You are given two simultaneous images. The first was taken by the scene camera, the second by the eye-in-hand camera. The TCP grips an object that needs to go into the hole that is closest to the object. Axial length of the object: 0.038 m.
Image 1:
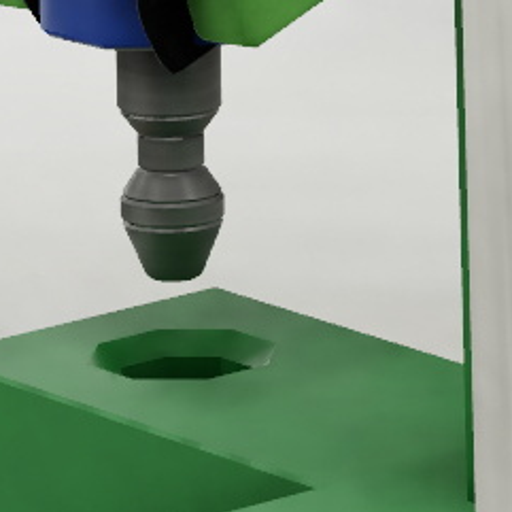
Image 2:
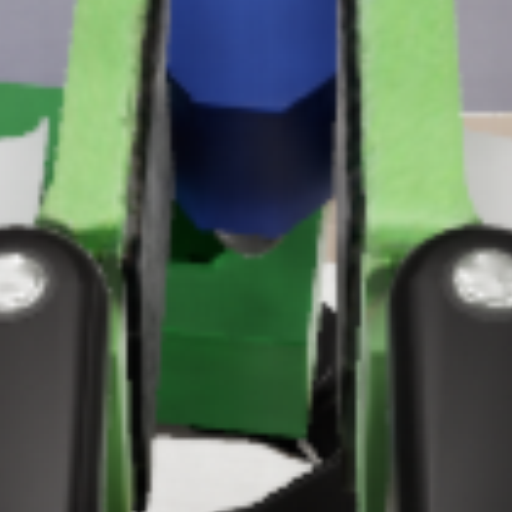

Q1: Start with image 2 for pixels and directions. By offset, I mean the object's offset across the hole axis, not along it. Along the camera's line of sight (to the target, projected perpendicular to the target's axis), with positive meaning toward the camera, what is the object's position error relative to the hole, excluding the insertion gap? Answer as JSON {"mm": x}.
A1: {"mm": 5}
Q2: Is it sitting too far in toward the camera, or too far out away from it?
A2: Too far in toward the camera
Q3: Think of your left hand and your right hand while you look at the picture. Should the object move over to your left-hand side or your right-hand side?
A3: It should move over to the left-hand side.
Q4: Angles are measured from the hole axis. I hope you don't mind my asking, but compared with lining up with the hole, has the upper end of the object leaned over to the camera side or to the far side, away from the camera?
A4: Camera side
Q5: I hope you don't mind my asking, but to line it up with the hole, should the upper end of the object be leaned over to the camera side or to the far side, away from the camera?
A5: Far side
